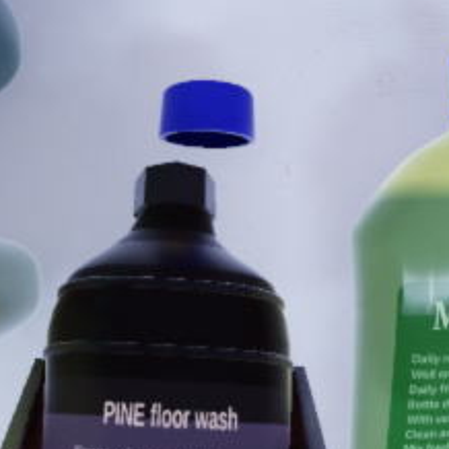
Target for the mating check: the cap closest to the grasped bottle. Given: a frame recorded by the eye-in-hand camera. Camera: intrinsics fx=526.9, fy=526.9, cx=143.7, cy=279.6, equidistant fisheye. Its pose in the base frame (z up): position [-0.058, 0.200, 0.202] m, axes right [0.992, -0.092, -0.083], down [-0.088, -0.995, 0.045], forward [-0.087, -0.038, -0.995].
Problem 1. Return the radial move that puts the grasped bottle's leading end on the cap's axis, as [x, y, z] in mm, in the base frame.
[10.0, -1.5, 3.4]
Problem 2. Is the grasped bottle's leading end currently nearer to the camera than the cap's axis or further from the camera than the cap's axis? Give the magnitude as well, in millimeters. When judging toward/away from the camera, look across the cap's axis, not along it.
Can't tell exactly from this view: probably between 6.0 mm nearer and 9.0 mm further. A closer look or another angle would help.
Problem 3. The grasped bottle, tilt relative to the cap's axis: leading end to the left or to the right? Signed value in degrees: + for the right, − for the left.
-1
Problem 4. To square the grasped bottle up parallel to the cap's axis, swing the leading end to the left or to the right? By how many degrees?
right, 1°
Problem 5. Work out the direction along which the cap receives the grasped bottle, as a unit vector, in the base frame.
[0.14, 0.99, 0.03]
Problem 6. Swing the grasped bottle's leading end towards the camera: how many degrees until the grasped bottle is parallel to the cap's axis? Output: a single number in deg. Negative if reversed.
23
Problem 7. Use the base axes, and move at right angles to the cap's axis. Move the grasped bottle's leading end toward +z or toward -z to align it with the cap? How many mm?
Unclear from this view: probably between 9.0 mm -z and 7.0 mm +z. I'd look again from closer, or from another side.
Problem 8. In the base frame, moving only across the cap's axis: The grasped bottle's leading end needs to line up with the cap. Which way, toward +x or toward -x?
+x
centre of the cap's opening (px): (206, 139)
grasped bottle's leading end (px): (175, 181)
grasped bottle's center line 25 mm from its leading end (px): (172, 249)
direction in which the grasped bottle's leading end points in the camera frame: [0.06, -0.95, 0.32]
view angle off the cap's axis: 79°
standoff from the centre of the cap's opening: 14.3 mm
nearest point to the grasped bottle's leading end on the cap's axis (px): (205, 181)
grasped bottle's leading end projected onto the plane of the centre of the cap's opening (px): (176, 140)
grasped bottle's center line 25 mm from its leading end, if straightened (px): (172, 254)
